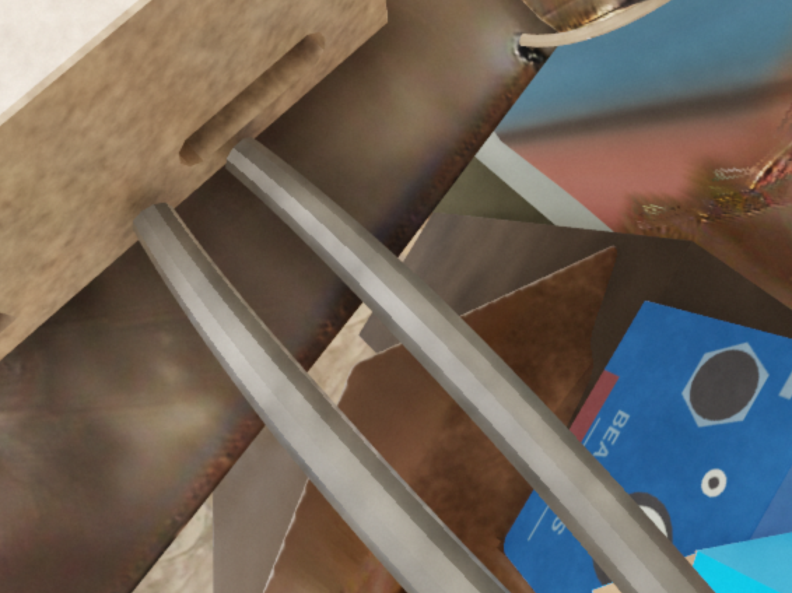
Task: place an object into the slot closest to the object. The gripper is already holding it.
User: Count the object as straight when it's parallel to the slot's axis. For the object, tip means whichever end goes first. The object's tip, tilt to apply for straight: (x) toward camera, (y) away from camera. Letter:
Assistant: x

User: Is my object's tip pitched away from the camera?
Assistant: Yes.

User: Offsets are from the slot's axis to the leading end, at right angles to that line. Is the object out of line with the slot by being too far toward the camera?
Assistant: No

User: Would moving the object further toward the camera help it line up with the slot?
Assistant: Yes

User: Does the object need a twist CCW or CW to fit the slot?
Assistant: It needs a 12° twist CCW.

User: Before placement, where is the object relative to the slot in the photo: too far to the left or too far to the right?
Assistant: It's too far to the left.

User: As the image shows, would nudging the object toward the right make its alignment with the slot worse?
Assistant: No

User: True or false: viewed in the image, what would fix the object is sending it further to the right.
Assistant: True
